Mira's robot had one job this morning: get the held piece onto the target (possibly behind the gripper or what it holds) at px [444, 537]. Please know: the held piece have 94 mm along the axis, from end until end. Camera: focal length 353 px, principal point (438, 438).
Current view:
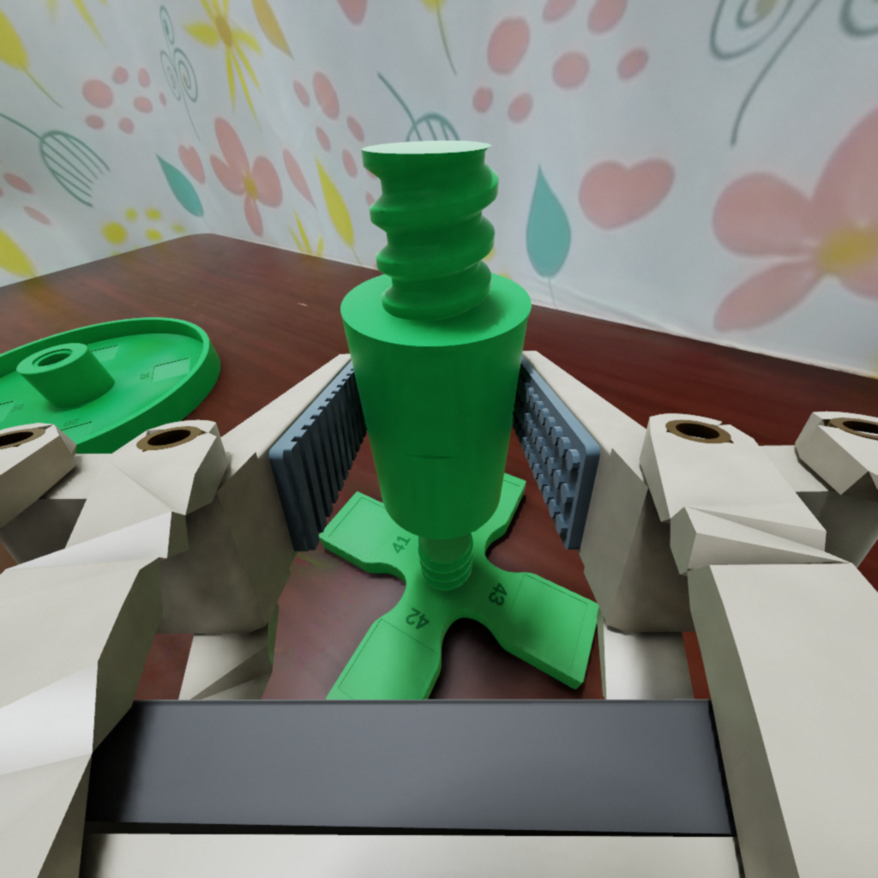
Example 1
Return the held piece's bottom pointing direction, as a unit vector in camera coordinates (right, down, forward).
[0.02, 0.72, 0.69]
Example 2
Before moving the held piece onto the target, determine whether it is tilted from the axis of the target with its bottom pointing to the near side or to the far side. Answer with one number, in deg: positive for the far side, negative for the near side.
-1
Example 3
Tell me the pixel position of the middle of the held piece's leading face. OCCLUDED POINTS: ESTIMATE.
(441, 486)
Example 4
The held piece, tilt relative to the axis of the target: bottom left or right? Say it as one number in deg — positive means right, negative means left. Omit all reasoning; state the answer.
-1
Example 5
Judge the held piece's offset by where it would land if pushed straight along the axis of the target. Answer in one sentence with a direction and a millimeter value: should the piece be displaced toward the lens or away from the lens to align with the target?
It should be displaced 1.9 mm toward the lens.
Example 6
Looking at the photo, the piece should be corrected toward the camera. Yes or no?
Yes
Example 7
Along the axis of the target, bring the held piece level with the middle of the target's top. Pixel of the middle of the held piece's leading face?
(444, 533)
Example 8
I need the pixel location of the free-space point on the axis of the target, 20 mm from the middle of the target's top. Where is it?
(442, 510)
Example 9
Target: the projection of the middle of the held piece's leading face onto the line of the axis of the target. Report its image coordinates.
(441, 490)
